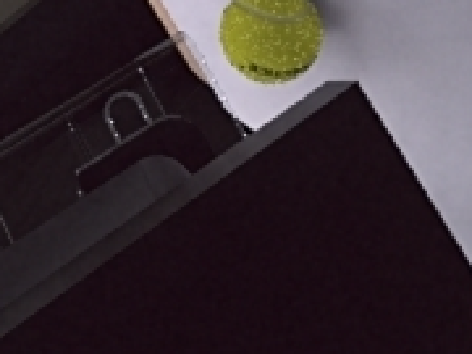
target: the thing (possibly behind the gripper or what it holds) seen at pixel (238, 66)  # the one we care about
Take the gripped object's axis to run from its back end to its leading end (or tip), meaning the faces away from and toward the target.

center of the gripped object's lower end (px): (187, 123)
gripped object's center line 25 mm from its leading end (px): (150, 146)
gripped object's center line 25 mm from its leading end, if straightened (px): (157, 156)
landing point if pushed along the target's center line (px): (239, 65)
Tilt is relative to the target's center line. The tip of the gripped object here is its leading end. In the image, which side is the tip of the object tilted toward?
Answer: Right
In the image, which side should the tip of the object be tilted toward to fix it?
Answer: Left
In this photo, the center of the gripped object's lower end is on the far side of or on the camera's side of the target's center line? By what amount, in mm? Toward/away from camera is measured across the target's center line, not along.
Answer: Hard to tell from this view: somewhere between 9.0 mm to the camera's side and 16.0 mm to the far side. A closer look or another angle would help.
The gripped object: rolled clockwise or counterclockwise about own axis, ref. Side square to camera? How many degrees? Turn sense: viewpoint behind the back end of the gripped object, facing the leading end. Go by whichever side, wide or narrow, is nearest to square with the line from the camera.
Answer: 11.1° clockwise
